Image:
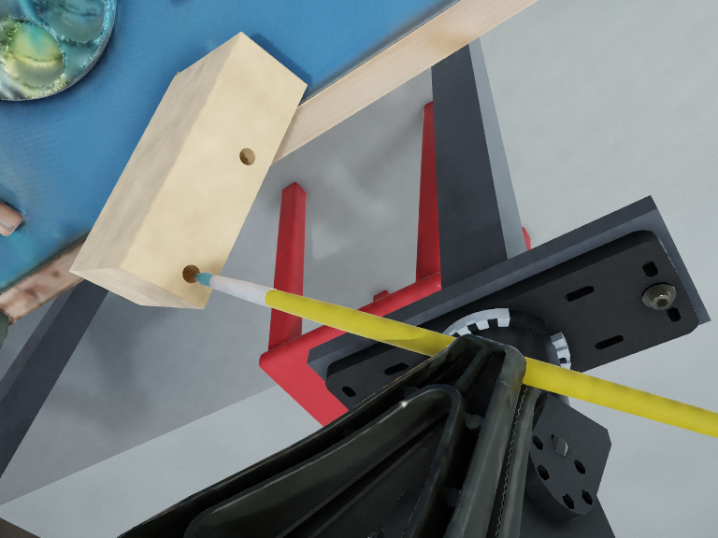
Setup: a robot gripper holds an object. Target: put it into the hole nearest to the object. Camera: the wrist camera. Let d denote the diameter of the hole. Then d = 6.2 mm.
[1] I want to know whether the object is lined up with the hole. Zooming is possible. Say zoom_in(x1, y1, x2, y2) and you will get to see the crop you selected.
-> zoom_in(160, 250, 260, 350)
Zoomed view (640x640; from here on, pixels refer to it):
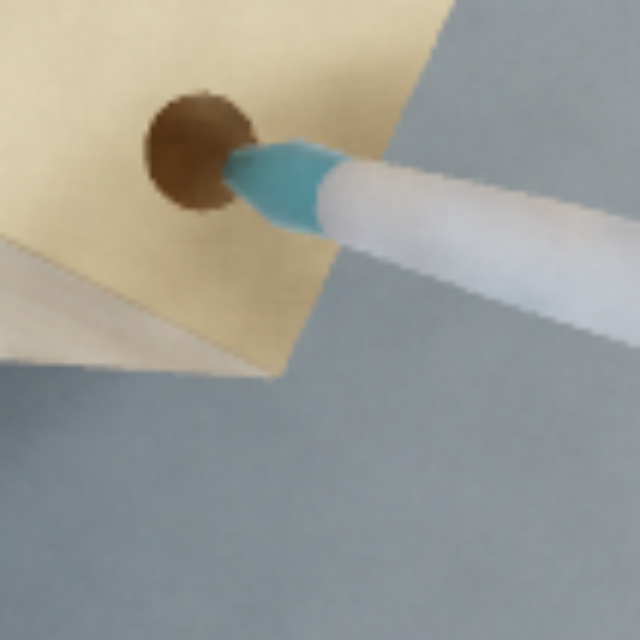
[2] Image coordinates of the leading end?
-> (238, 168)
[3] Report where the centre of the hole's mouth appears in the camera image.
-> (201, 151)
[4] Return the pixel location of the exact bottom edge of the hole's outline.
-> (204, 212)
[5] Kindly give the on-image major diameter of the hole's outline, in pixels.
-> 120 px
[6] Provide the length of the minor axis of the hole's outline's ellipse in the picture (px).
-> 113 px
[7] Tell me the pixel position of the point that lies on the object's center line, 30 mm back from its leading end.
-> (549, 257)
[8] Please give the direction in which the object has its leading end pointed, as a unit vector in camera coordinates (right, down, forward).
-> [-0.66, -0.13, 0.74]
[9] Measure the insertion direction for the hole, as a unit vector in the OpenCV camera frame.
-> [-0.61, 0.02, 0.79]
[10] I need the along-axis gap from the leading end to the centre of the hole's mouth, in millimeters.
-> 1.6 mm
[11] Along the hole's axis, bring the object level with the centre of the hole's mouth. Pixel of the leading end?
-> (226, 169)
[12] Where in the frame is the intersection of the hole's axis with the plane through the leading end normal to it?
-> (214, 151)
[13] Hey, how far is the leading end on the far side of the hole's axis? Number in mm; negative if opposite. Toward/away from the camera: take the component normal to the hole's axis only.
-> 1.3
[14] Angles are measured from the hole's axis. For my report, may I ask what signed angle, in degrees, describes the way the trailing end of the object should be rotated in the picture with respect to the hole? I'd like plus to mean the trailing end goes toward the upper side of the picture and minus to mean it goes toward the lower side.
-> +9°
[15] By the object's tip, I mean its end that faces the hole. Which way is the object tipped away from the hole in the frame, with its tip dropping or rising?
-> rising
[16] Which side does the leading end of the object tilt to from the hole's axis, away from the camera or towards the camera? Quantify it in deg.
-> towards, 4°
